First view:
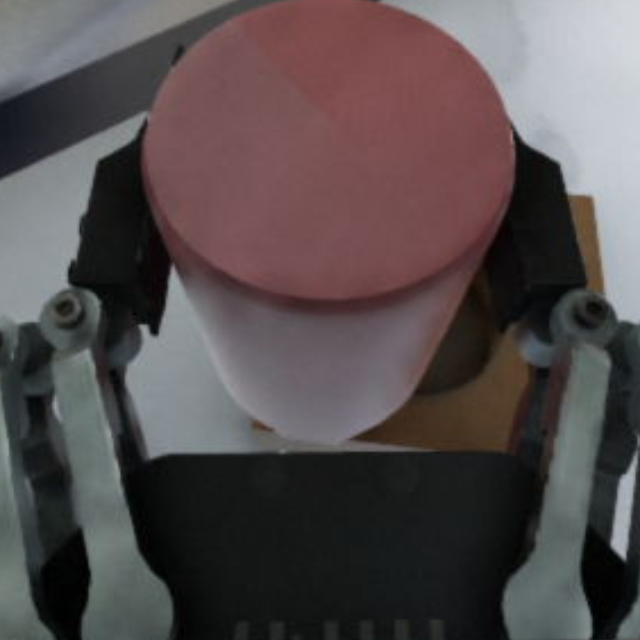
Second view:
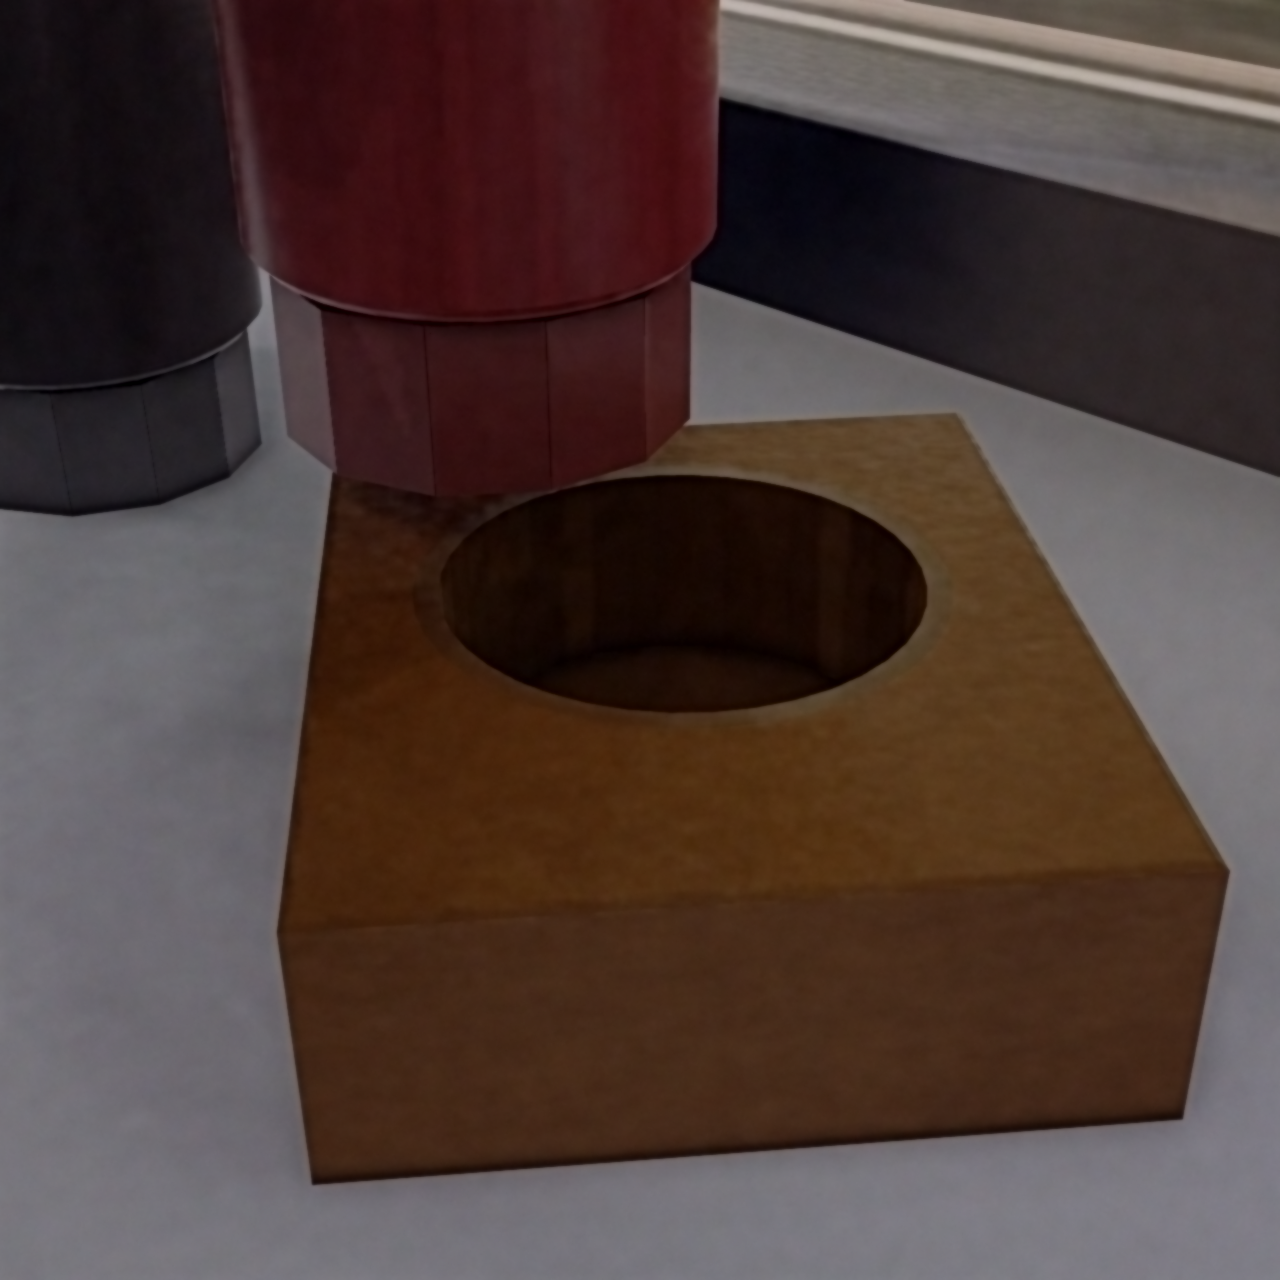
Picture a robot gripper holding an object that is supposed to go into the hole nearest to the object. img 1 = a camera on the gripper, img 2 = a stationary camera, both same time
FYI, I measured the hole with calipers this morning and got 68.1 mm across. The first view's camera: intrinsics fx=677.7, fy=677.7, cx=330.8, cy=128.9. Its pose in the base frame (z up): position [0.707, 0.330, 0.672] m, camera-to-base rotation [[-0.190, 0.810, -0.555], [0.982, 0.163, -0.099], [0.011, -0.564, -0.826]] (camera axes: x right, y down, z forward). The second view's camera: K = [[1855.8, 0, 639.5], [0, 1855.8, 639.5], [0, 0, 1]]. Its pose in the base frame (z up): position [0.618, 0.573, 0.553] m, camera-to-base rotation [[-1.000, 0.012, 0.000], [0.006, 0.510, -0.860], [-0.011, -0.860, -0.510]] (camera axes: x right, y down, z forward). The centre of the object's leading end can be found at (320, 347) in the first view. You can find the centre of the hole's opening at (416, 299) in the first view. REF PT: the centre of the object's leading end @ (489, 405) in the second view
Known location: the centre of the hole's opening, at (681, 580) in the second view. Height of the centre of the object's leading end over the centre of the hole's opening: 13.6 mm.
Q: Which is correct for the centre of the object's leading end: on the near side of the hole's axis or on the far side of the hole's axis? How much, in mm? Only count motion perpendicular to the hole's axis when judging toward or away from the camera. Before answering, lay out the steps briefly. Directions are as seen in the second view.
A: The second view: lower end at (489, 405), hole at (681, 580)
The first view: lower end at (320, 347), hole at (416, 299)
Let g be the gap along the axis, d the offset away from the second view's camera, and s the offset to the right in the second view
s ≈ -27.1 mm
In the second view it looks 26.2 mm out along the axis: 0.88 g + 0.48 d + 0.03 s = 26.2
In the first view it looks -25.2 mm across the axis (right is positive): -0.98 d - 0.2 s = -25.2
Solving: g = 13.7 mm, d = 31.2 mm
Final answer: Far side, 31.2 mm
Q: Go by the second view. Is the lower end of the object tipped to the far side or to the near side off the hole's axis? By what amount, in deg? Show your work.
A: If it were straight, the object would be seen about 67° from end-on
It's seen about 66° from end-on
Its back end leans 67 - 66 = 1° to the near side, so its lower end points to the far side
Final answer: Far side, 1°
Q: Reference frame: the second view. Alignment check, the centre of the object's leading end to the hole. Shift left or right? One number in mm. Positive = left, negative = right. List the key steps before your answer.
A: Lower end at (489, 405), hole at (681, 580)
Gap along the axis ≈ 13.6 mm
Pushed straight in, it lands at (493, 487)
Its miss has a component of 184.4 px left
Scale that way ≈ 6.82 px/mm
Offset = 184.4 / 6.82 = 27.0 mm
Final answer: -27.0
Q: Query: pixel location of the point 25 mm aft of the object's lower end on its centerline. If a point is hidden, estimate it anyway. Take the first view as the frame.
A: (321, 323)
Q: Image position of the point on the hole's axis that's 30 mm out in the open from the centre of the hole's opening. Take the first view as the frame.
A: (426, 268)
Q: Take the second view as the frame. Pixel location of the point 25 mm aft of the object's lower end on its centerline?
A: (481, 244)
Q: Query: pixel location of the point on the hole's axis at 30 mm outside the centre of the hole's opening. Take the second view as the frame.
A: (681, 380)
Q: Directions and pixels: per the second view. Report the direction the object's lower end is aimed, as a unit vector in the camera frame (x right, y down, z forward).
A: [0.01, 0.85, 0.52]
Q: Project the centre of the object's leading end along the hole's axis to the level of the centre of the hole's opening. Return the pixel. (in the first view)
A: (320, 359)
